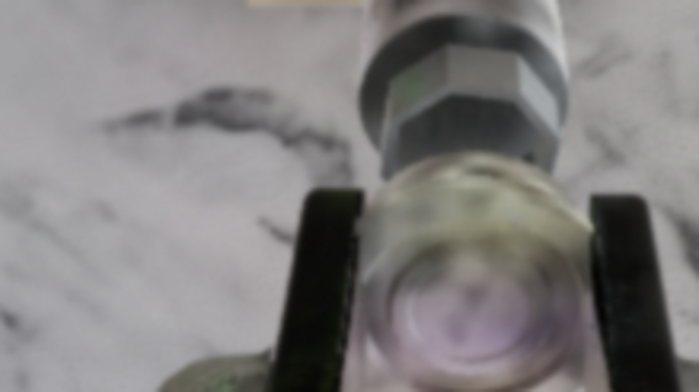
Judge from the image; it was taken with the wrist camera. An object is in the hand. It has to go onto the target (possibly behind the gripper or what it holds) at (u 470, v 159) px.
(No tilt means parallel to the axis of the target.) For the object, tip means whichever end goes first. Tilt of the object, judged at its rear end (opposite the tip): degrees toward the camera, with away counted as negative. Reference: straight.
3.8°

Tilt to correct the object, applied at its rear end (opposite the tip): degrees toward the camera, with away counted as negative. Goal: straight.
-3.8°

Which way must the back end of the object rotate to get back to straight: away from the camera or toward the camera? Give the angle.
Away from the camera, 3.8°

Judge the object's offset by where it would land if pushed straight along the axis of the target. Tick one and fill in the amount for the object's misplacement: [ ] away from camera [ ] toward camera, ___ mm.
Away from camera, 2.6 mm

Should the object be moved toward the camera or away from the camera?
toward the camera

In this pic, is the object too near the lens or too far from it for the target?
Too far
